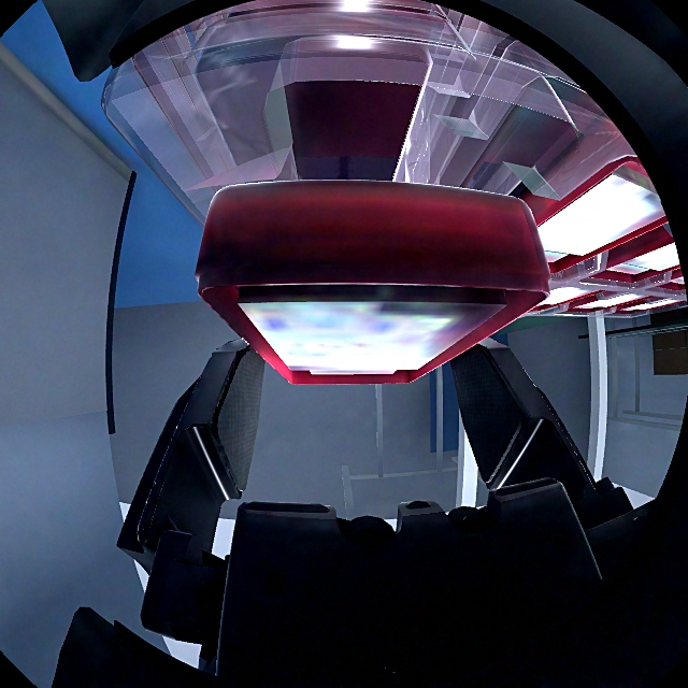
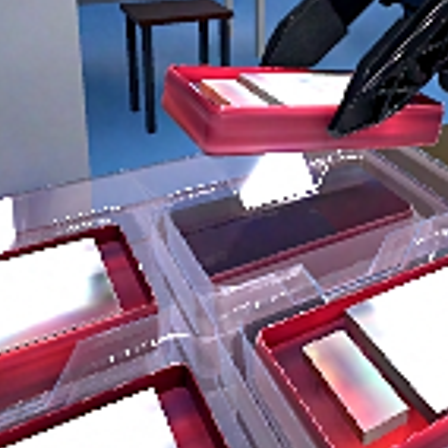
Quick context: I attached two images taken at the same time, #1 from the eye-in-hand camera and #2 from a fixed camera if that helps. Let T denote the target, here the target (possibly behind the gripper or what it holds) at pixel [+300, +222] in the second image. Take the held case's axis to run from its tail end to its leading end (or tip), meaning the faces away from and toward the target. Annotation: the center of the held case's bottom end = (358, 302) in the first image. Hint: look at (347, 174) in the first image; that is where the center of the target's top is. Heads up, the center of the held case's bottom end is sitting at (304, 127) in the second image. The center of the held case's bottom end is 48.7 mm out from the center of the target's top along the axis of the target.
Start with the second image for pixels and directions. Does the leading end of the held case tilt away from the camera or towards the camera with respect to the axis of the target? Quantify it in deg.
6 degrees towards
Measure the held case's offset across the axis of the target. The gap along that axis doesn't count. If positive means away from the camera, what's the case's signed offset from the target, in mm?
-1.9 mm
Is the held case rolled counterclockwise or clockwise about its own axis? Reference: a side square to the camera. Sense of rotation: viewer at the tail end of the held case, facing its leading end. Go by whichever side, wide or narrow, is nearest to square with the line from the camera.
counterclockwise
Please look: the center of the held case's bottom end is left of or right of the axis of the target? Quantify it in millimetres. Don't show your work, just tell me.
0.8 mm right
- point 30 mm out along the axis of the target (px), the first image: (350, 247)
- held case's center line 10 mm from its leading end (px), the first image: (359, 332)
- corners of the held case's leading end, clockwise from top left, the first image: (208, 183), (533, 196), (408, 344), (291, 345)
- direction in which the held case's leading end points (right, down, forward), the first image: [-0.01, -0.97, 0.25]
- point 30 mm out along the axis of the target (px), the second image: (301, 163)
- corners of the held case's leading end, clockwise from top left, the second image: (159, 108), (369, 106), (440, 145), (206, 159)
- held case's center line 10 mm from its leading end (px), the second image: (308, 106)
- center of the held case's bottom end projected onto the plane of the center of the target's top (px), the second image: (302, 224)
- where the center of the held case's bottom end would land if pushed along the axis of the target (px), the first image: (352, 174)
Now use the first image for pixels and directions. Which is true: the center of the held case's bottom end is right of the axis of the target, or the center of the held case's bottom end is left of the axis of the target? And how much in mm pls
2.1 mm right
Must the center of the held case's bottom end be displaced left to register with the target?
yes
